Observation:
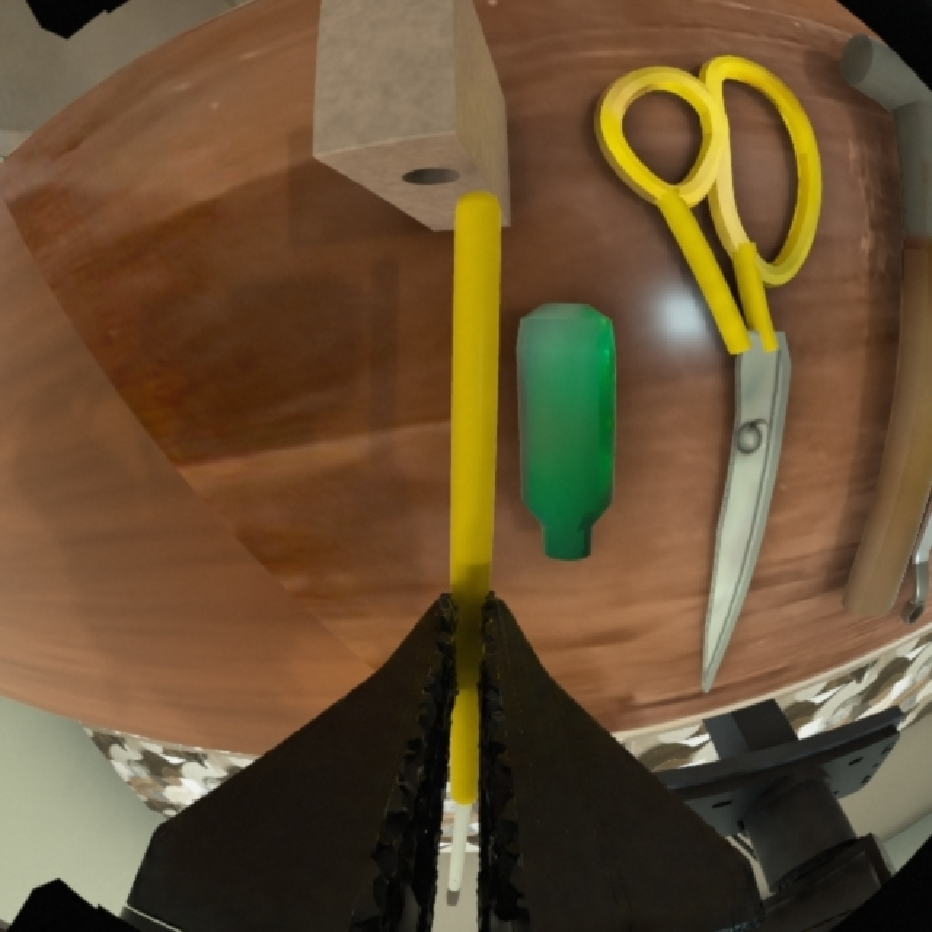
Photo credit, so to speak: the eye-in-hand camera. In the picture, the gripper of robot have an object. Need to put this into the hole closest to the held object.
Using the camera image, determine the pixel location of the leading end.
[478, 194]
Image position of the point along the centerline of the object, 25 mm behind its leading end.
[474, 329]
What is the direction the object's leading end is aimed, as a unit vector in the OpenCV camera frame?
[0.03, -0.97, -0.24]
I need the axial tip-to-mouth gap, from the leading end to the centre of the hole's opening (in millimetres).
6
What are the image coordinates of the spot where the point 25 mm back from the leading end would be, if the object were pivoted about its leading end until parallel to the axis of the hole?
[482, 330]
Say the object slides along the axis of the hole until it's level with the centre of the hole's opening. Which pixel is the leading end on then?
[477, 165]
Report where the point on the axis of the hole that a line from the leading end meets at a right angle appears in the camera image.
[431, 204]
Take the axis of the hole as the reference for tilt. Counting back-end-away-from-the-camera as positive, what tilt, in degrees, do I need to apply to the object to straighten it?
4 degrees
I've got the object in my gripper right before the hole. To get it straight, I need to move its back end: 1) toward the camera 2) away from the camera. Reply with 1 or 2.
2
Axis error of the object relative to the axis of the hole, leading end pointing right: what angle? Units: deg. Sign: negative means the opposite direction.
3
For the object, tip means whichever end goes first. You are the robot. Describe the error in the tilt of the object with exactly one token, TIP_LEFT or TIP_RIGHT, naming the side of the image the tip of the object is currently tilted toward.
TIP_RIGHT
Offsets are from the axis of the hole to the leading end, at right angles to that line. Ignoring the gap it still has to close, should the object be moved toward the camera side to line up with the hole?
No
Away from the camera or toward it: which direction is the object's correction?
Away from the camera.
